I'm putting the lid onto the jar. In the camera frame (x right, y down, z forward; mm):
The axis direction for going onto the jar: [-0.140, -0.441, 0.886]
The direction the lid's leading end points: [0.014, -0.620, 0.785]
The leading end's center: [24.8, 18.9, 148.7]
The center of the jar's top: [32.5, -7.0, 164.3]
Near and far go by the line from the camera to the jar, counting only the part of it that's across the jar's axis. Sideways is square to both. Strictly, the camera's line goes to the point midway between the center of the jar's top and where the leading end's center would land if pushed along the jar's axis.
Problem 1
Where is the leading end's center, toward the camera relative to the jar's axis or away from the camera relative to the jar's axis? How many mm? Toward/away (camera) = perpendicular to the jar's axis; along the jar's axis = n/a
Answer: 7.7 mm away
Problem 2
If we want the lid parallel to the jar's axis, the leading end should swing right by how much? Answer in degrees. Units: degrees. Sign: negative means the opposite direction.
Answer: -14
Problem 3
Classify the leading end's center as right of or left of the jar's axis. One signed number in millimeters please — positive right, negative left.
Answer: -18.1
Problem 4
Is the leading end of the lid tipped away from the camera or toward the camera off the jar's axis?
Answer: Toward
